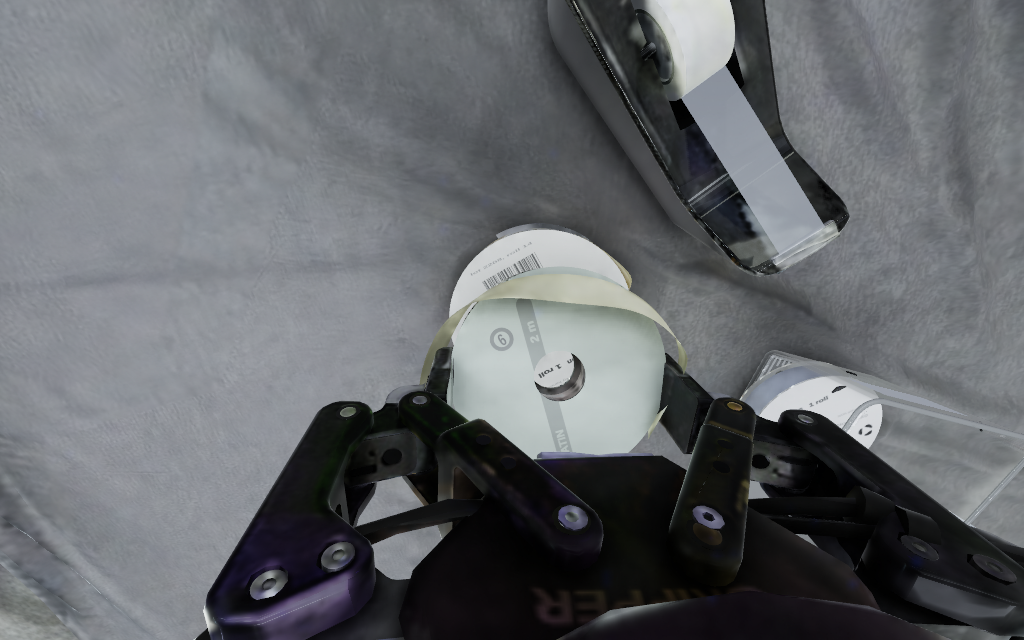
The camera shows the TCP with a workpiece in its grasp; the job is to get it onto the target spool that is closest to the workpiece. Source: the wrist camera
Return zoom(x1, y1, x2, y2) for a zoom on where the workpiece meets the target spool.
zoom(370, 120, 710, 460)
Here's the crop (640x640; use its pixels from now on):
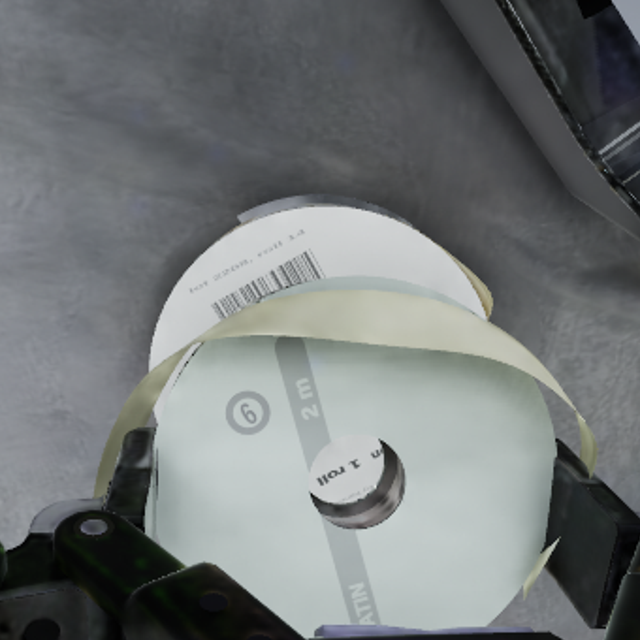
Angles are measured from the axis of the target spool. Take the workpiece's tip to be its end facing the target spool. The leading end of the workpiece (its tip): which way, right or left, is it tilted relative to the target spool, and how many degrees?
Left, 6°
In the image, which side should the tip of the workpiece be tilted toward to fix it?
Right
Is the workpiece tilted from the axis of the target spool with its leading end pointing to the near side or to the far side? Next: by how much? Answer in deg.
far side, 14°
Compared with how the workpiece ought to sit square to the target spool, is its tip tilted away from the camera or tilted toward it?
Away from the camera
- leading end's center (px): [340, 460]
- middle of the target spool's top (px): [322, 383]
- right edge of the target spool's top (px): [494, 334]
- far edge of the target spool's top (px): [362, 526]
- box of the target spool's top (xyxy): [150, 206, 492, 530]
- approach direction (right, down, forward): [-0.04, -0.37, 0.93]
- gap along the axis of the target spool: 45.9 mm
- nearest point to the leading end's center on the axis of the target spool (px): [344, 458]
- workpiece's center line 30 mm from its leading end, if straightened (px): [361, 535]
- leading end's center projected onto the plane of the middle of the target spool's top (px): [319, 384]
